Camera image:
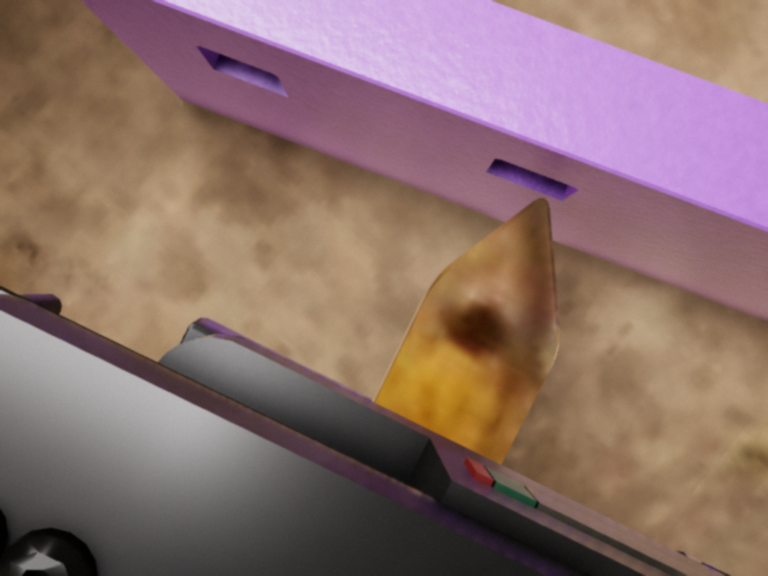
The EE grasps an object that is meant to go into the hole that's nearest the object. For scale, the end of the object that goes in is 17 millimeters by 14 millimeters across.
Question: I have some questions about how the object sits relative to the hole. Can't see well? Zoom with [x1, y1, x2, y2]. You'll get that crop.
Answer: [270, 60, 630, 420]
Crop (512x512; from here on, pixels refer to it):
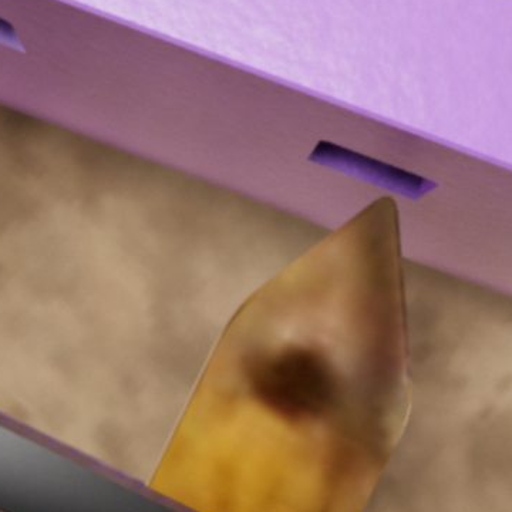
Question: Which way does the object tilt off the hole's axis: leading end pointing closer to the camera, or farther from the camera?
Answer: Farther
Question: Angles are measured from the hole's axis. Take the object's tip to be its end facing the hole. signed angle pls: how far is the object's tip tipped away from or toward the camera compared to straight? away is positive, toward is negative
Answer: +7°
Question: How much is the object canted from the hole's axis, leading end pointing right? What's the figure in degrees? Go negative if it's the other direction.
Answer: +4
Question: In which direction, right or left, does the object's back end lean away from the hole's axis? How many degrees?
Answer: Left, 4°
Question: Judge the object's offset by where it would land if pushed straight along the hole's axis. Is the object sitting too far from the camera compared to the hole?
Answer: No
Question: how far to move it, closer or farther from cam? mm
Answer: farther, 2.3 mm
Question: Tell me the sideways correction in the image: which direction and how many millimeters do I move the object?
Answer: Left, 3.3 mm
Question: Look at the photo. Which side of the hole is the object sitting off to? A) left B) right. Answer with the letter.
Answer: B
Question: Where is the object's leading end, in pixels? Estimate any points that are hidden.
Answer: x=380, y=207
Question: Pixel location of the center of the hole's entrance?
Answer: x=370, y=170
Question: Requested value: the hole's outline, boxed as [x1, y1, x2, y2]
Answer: [307, 138, 440, 200]
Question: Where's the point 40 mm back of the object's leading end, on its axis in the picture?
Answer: x=267, y=448
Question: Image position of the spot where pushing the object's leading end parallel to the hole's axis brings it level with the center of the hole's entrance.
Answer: x=392, y=174
